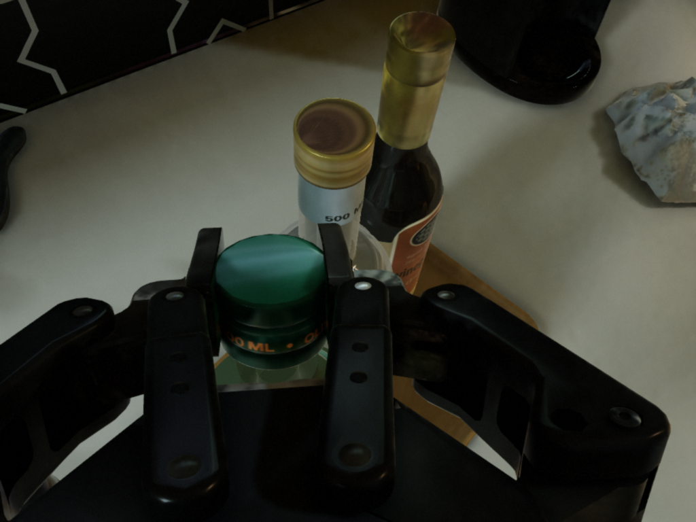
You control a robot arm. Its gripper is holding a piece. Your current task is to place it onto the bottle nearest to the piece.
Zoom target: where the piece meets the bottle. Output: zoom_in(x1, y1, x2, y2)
zoom_in(140, 210, 330, 400)
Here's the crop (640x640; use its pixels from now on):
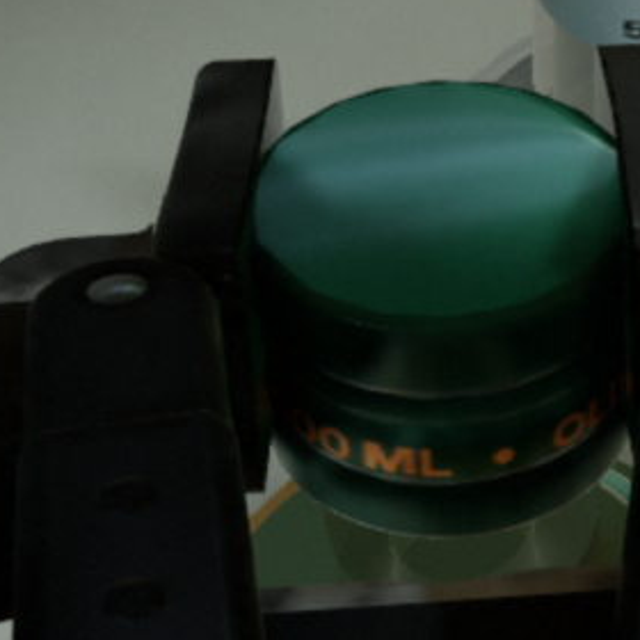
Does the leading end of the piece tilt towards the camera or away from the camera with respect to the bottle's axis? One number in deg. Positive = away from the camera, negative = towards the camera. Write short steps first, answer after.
If it were straight, the piece would be seen about 25° from end-on
It's seen about 46° from end-on
Its top leans 46 - 25 = 21° away from the camera, so its leading end points towards the camera
Answer: -21
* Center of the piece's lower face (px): [453, 407]
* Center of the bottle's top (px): [462, 493]
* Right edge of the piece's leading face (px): [637, 392]
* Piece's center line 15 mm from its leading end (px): [446, 271]
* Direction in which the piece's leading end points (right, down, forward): [-0.03, 0.79, 0.61]
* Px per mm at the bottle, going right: 11.0
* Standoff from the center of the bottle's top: 18.6 mm
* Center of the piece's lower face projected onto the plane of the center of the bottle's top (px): [461, 494]
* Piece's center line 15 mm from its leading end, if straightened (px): [445, 325]
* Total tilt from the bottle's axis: 21°
